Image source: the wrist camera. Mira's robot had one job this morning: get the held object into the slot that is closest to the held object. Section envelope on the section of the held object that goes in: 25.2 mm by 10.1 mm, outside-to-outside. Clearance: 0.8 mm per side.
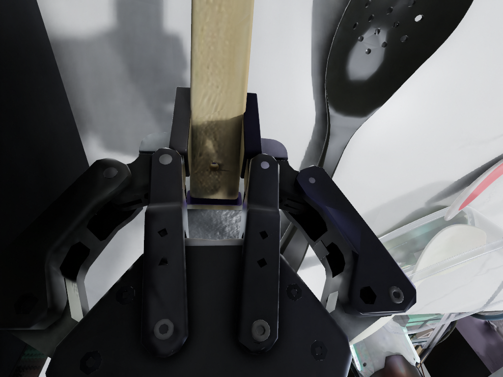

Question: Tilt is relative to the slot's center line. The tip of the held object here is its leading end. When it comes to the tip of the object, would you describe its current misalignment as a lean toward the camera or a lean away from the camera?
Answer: Toward
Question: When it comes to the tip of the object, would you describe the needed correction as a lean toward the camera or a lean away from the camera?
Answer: Away
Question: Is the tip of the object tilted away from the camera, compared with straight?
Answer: No
